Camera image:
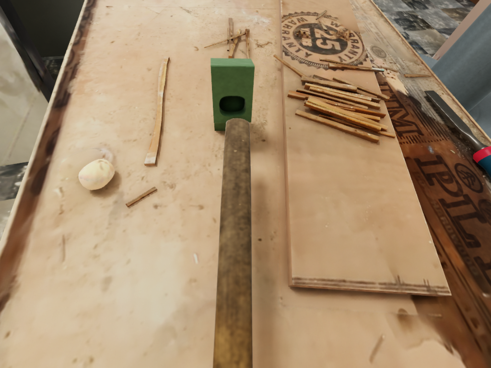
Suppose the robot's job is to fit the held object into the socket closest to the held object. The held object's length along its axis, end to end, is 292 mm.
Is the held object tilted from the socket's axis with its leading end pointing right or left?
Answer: right
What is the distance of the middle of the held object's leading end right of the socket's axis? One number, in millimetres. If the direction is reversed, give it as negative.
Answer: 1.9
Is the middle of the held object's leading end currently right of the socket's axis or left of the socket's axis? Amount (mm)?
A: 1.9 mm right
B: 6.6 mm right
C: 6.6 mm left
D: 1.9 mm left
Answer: A
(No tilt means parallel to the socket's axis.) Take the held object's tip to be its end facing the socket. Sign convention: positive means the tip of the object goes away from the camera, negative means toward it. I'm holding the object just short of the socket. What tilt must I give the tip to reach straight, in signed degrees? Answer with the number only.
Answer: 18
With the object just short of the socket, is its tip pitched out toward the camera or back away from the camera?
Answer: Out toward the camera
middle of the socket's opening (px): (232, 106)
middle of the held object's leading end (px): (237, 123)
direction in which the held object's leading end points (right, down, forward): [0.00, -0.87, 0.49]
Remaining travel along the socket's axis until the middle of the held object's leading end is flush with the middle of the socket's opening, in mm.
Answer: Can't tell exactly from this far: probably 10 to 38 mm. A closer look would help.
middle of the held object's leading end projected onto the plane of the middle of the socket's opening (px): (235, 109)
